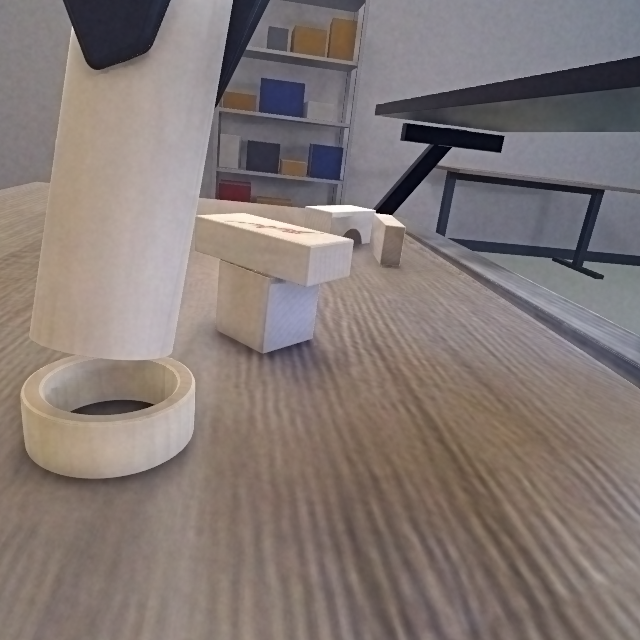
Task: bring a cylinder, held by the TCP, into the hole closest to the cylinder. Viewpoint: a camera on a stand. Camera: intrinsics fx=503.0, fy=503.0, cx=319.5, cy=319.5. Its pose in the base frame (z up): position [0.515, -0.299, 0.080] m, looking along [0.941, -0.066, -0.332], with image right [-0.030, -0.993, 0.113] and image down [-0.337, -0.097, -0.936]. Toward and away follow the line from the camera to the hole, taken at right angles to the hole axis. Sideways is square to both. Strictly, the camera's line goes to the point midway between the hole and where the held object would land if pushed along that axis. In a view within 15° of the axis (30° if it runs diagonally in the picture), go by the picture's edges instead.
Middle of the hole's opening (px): (113, 380)
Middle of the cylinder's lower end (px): (104, 342)
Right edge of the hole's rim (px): (179, 376)
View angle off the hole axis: 63°
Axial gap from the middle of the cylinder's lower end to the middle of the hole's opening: 1.65 cm
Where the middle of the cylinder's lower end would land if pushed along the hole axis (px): (106, 406)
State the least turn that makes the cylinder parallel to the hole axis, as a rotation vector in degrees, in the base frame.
[-6, -13, 0]
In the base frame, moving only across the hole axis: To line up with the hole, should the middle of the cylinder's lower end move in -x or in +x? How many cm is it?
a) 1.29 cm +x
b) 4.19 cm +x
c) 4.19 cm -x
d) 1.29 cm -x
a
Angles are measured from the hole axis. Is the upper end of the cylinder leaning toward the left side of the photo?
No
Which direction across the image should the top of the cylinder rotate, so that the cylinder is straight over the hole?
Left
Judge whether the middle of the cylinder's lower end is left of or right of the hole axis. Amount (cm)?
Left, 0.17 cm
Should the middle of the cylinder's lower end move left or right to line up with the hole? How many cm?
Right, 0.17 cm
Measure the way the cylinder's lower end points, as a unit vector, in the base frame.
[-0.22, 0.10, -0.97]
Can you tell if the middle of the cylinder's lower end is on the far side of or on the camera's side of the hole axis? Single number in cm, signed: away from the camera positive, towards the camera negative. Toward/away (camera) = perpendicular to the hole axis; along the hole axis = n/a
-1.31
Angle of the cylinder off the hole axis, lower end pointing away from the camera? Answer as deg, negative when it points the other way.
-10
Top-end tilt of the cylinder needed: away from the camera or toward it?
The top end needs tilting 10° toward the camera.
